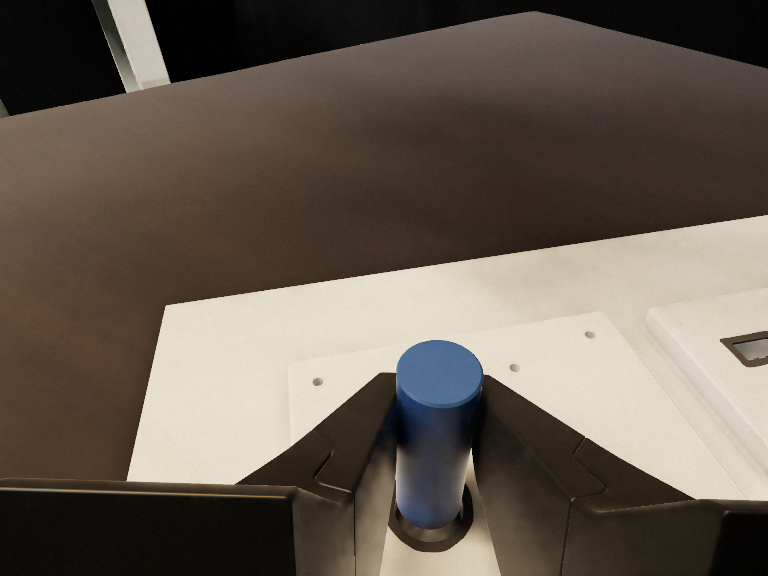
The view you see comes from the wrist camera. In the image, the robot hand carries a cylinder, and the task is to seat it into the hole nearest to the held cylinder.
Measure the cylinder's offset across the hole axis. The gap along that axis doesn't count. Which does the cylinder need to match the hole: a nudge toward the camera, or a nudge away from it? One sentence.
It needs a nudge toward the camera.
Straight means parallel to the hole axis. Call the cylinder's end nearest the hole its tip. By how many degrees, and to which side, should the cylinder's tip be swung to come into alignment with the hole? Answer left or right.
2 degrees, right
